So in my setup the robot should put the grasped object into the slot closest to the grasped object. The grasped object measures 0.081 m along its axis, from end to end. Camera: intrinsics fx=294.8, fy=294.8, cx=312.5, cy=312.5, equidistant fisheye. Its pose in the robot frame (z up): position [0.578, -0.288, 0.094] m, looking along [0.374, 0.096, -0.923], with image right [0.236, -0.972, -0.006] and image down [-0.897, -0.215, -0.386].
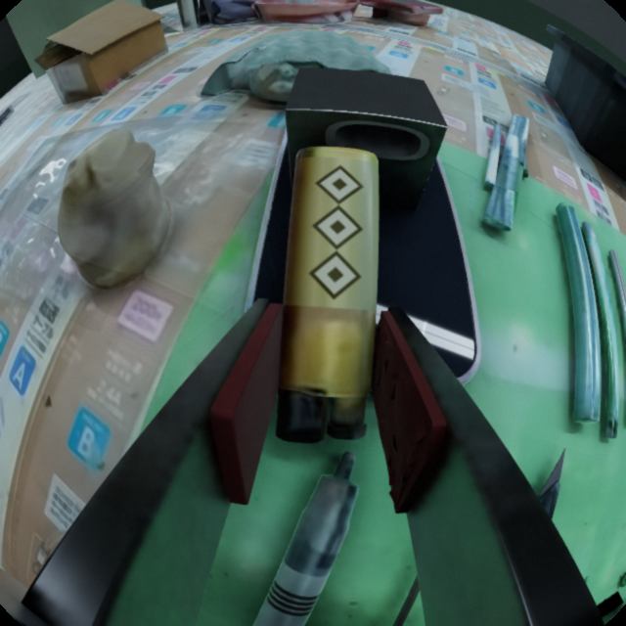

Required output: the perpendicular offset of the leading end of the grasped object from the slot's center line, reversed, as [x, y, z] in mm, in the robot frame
[2.0, -12.3, 1.9]
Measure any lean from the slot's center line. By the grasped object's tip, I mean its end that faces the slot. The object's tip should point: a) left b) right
a
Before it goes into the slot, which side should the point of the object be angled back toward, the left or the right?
It should be angled back toward the left.
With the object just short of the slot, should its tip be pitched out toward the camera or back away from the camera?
Back away from the camera
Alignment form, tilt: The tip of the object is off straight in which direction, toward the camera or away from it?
The tip is off straight by 19° toward the camera.
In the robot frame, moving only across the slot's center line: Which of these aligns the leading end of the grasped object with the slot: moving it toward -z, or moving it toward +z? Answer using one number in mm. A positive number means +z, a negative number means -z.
2
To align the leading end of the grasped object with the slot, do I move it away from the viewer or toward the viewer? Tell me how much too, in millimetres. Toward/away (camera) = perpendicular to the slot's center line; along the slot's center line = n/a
0 mm
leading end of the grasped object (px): [337, 153]
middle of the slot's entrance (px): [378, 140]
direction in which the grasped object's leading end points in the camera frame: [0.06, -1.00, 0.05]
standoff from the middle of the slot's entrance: 7 mm
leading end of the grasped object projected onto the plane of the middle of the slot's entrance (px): [338, 141]
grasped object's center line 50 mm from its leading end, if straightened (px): [330, 307]
